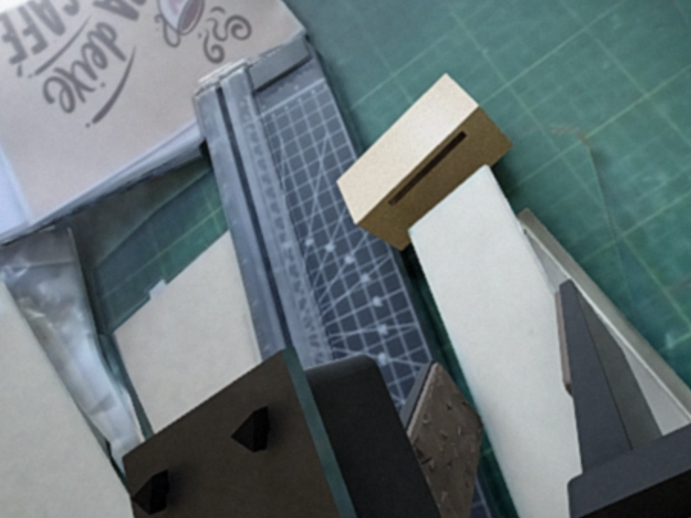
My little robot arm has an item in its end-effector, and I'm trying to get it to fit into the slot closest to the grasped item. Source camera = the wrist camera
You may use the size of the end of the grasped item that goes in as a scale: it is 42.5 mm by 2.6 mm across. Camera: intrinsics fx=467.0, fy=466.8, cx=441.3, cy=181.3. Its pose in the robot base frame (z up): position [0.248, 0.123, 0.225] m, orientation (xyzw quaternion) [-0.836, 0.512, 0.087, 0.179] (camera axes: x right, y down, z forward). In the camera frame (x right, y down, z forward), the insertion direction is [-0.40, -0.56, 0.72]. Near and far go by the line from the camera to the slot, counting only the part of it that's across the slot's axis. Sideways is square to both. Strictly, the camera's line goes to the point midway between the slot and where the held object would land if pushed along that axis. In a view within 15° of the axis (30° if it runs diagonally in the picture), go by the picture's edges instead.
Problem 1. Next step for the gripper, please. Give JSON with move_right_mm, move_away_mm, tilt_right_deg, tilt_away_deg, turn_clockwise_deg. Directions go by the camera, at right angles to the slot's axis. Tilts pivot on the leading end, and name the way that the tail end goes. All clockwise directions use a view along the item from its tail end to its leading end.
{"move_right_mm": 0.6, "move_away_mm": 3.3, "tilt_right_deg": 9, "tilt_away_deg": -12, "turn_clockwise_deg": 12}

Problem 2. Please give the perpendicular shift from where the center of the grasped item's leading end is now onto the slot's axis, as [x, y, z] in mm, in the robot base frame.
[-0.5, -1.3, -3.1]

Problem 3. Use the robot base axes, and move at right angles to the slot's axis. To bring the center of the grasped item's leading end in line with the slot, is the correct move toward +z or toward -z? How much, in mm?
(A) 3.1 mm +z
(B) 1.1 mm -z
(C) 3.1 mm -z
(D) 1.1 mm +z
C

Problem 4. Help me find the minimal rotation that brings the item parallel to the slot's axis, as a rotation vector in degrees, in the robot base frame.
[-8, 8, 10]

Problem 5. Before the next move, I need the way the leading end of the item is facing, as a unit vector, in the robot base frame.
[0.53, 0.82, -0.24]

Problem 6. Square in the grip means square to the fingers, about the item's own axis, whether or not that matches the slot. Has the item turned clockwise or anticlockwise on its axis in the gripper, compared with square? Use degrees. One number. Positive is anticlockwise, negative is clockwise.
11
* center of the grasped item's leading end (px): (445, 198)
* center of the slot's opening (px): (426, 169)
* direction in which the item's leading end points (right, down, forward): [-0.35, -0.75, 0.56]
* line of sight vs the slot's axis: 41°
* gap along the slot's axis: 23.6 mm
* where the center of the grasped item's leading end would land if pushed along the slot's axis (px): (422, 165)
